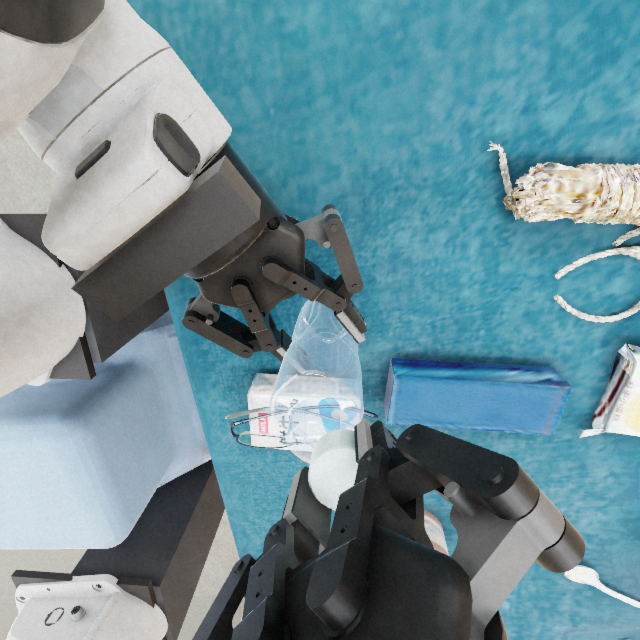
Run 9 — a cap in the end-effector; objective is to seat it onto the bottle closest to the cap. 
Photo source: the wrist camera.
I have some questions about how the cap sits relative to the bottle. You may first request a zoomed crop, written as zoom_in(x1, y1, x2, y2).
zoom_in(250, 360, 430, 540)
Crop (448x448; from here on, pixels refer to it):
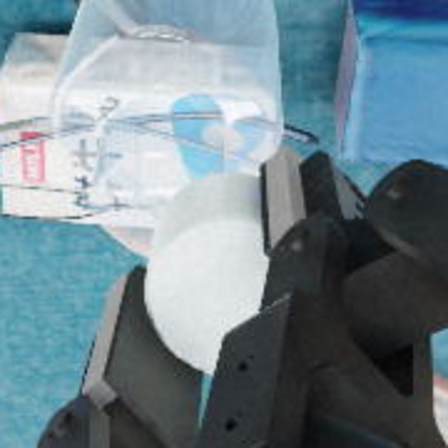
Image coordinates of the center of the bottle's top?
(155, 207)
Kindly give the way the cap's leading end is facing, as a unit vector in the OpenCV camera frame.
[0.08, -0.16, 0.98]
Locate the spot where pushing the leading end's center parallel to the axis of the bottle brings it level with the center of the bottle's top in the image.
(236, 230)
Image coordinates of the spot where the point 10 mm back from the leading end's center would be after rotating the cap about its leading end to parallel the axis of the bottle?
(235, 286)
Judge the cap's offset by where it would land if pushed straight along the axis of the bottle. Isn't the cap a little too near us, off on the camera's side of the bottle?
No
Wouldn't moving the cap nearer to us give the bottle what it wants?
Yes
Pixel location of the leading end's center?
(235, 249)
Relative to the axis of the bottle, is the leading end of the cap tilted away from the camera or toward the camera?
Away
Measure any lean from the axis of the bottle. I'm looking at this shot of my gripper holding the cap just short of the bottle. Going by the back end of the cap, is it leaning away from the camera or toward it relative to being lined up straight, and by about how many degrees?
Toward the camera, 13°
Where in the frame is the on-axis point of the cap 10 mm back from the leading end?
(235, 276)
